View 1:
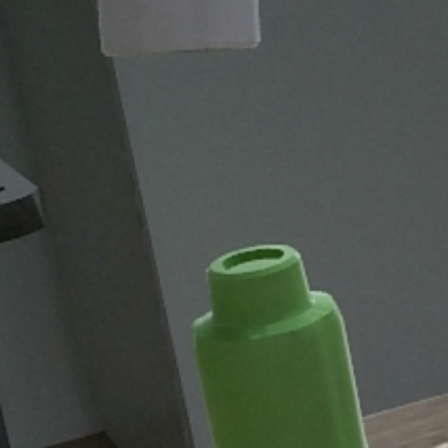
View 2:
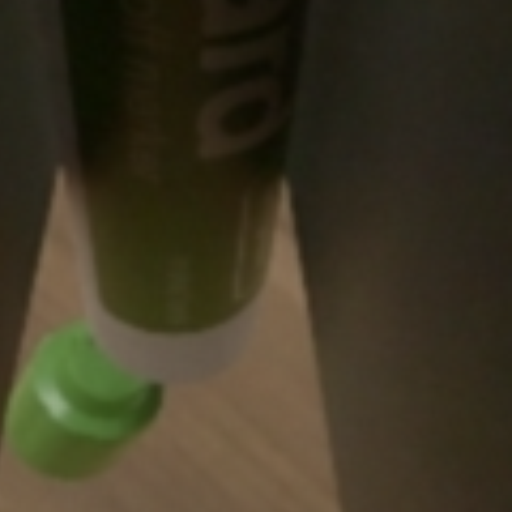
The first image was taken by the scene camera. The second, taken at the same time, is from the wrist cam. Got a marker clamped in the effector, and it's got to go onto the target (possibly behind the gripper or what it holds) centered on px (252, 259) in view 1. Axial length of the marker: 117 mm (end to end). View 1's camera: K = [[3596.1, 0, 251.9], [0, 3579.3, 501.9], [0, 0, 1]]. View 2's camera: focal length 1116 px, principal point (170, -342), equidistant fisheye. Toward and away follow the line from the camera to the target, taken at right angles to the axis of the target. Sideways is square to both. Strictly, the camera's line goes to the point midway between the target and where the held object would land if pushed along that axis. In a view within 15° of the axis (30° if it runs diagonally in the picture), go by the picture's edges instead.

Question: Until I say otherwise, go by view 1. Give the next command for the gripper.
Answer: Tilt the marker's back end 8° to the left and 14° nearer to the camera, pivoting on its leading end. Shift the marker 3.1 mm to the right and 1.3 mm nearer to the camera. Then slide it straight on.
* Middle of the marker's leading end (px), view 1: (181, 51)
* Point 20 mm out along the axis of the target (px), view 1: (217, 85)
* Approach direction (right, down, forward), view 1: [0.19, 0.92, 0.34]
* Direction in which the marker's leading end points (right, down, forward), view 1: [0.06, 0.99, 0.11]
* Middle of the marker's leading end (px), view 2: (173, 309)
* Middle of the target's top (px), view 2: (113, 360)
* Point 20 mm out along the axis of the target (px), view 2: (157, 295)
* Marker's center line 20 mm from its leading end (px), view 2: (173, 217)
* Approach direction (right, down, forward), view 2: [-0.27, 0.81, 0.52]
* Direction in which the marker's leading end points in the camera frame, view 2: [0.00, 0.84, 0.54]
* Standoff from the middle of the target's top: 24.1 mm
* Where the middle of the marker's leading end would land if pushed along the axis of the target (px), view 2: (117, 385)
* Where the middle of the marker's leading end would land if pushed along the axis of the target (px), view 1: (224, 261)
